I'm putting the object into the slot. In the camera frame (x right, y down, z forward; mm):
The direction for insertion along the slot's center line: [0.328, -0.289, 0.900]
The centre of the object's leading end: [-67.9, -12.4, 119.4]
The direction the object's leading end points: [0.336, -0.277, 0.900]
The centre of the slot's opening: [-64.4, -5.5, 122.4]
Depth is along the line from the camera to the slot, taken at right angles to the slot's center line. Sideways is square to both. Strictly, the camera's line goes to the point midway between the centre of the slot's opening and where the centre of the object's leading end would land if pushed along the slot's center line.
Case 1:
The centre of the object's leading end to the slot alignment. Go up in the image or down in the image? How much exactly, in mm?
8.1 mm down
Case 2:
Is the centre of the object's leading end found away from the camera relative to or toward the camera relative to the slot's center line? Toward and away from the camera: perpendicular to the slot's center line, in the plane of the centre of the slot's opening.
away
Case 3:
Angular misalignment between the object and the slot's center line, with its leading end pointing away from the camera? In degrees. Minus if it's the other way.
-0.3
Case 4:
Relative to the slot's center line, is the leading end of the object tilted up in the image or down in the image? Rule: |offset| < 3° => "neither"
neither
